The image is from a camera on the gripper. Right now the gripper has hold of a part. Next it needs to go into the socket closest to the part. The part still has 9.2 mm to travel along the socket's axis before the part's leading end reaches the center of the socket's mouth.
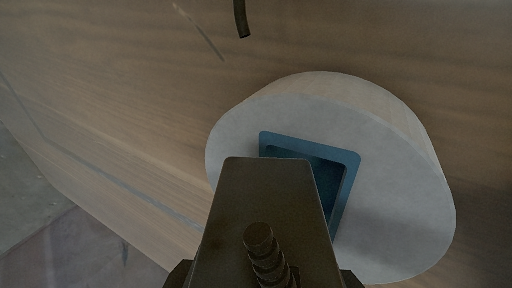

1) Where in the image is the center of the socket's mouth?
[296, 206]

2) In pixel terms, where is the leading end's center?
[264, 207]

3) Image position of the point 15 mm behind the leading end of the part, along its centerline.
[263, 243]

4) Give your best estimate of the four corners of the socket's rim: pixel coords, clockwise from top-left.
[265, 143], [348, 165], [320, 257], [264, 231]

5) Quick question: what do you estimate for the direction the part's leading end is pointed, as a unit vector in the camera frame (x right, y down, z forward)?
[0.05, -0.57, 0.82]

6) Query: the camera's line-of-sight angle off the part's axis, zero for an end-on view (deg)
52.8

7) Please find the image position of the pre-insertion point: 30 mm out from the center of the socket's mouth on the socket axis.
[267, 273]

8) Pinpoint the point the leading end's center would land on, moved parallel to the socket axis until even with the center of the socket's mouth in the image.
[273, 193]

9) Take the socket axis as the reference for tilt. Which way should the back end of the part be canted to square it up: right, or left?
It should be canted left.

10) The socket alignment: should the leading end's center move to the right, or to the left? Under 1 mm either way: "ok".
right

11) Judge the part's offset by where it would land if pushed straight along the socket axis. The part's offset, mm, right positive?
-11.6 mm

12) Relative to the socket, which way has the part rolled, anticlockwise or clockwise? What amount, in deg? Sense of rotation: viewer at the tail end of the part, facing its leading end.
1.9° clockwise
